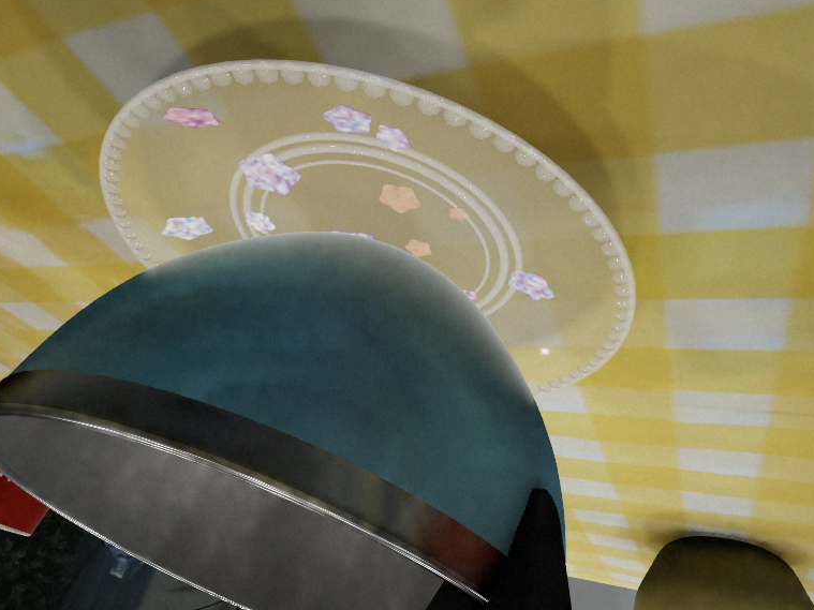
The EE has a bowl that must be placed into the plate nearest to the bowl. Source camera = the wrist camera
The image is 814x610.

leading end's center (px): (371, 322)
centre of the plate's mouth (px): (358, 290)
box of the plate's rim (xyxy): [113, 82, 611, 398]
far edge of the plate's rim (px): (332, 377)
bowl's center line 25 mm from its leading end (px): (336, 399)
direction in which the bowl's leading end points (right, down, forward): [0.32, -0.74, 0.59]
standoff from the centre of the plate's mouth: 7.4 mm
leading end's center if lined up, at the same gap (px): (351, 312)
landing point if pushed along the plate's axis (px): (379, 300)
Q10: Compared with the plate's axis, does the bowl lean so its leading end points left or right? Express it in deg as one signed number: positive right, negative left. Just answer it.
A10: 6
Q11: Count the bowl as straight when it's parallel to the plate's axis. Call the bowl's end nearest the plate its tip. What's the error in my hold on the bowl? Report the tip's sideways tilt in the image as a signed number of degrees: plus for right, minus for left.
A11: 6°
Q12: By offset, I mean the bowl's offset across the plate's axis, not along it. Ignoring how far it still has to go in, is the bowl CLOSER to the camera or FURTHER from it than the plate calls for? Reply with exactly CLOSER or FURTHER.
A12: FURTHER
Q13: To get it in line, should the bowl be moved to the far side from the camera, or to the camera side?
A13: To the camera side, 1.9 mm.
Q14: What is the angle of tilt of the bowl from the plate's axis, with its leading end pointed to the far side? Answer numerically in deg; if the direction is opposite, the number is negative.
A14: 6
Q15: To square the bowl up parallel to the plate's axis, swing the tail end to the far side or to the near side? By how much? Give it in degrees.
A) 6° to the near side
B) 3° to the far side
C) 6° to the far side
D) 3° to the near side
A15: C
